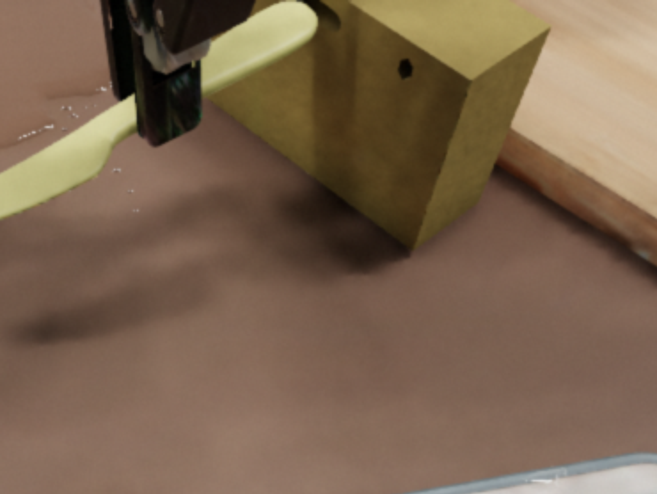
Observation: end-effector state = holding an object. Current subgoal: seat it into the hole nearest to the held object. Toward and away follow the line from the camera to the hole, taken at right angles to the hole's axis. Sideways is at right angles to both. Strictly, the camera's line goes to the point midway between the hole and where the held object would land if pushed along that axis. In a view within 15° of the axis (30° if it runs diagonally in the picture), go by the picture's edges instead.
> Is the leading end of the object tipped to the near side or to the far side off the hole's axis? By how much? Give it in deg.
near side, 11°
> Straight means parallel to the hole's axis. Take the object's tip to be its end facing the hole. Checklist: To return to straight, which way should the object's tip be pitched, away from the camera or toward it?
The tip should be pitched 11° away from the camera.
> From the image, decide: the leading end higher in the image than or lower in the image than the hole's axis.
higher
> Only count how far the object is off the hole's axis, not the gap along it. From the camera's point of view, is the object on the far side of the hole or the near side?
The near side
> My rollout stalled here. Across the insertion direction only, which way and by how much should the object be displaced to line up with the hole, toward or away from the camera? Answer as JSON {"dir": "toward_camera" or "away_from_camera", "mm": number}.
{"dir": "away_from_camera", "mm": 2}
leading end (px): (311, 11)
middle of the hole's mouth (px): (318, 11)
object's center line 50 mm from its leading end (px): (201, 74)
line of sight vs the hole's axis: 46°
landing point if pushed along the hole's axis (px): (320, 6)
